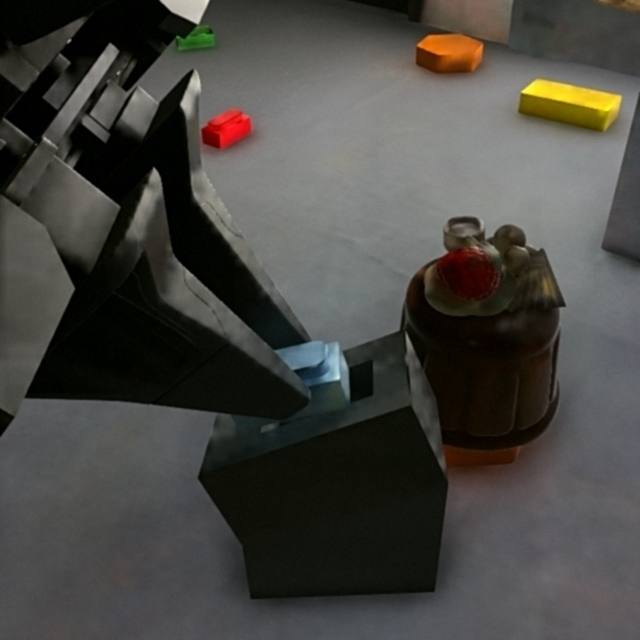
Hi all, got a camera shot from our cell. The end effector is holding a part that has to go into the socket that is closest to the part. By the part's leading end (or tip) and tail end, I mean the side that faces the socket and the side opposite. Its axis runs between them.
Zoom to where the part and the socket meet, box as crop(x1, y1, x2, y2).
crop(130, 310, 390, 570)
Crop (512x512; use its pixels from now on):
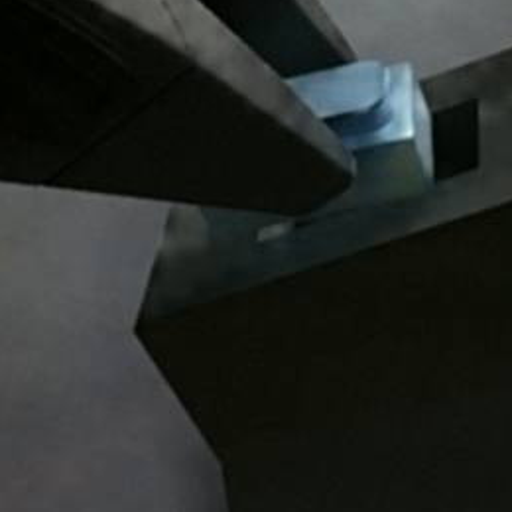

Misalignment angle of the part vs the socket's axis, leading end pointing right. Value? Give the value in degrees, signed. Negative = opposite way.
-4.9

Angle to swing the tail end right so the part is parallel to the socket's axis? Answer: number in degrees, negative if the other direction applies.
-4.9

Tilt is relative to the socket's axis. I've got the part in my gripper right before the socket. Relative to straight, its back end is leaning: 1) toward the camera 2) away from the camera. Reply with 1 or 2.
1

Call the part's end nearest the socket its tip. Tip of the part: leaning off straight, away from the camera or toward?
Away

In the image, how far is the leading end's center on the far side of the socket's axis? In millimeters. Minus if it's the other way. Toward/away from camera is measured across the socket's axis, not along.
-4.0

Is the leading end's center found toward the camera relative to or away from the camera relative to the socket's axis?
Toward

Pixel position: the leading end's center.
x=323, y=175

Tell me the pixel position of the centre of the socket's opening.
x=369, y=168

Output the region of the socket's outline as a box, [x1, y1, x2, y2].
[256, 96, 479, 243]

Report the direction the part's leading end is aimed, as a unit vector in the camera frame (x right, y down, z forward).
[0.28, 0.77, 0.57]

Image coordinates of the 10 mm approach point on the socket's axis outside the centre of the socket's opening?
x=340, y=113

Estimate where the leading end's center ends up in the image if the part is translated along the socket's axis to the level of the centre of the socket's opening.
x=337, y=202
